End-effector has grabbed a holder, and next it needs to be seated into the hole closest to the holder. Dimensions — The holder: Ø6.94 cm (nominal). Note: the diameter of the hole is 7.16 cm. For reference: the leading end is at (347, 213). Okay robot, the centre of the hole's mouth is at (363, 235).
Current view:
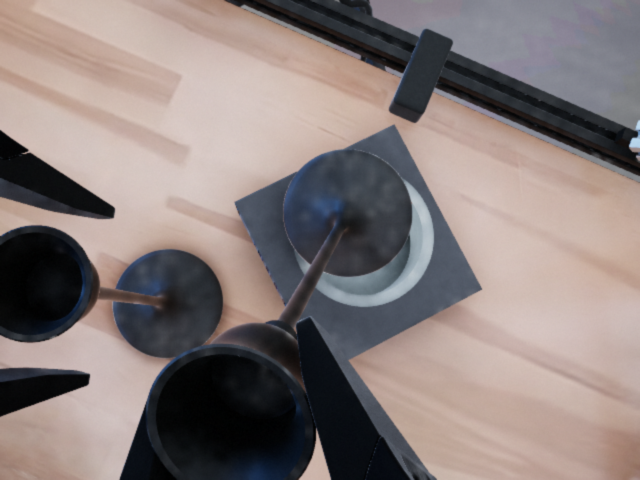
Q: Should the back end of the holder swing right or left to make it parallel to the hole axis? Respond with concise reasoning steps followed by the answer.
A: Leading end at (347, 213)
50 mm back along its center line: (336, 232)
If it were straight, that would be at (359, 195)
The difference has a component of 21.7 px left
At about 2.15 px/mm, that's 21.7 / 2.15 = 10.1 mm
Its back end leans asin(10.1 / 50) = 12° that way, so its leading end points right
So: Right
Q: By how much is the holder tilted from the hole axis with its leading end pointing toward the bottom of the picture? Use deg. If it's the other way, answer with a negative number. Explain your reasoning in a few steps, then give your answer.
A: Leading end at (347, 213)
50 mm back along its center line: (336, 232)
If it were straight, that would be at (359, 195)
The difference has a component of 35.7 px toward the bottom of the picture
At about 2.14 px/mm, that's 35.7 / 2.14 = 16.7 mm
Its back end leans asin(16.7 / 50) = 20° that way, so its leading end points toward the top of the picture
So: -20
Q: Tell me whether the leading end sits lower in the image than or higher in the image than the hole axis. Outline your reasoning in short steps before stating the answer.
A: Leading end at (347, 213), hole at (363, 235)
Gap along the axis ≈ 36.9 mm
Pushed straight in, it lands at (340, 223)
Its miss has a component of 11.4 px toward the top of the picture
Scale that way ≈ 1.66 px/mm
Offset = 11.4 / 1.66 = 6.9 mm
So: Higher
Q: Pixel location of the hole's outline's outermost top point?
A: (363, 176)
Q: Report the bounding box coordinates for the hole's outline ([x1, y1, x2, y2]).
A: [303, 176, 422, 295]
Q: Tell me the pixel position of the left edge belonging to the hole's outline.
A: (303, 234)
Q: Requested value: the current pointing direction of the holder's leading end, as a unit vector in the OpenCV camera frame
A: [0.14, -0.22, 0.97]
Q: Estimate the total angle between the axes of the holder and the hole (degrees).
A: 23
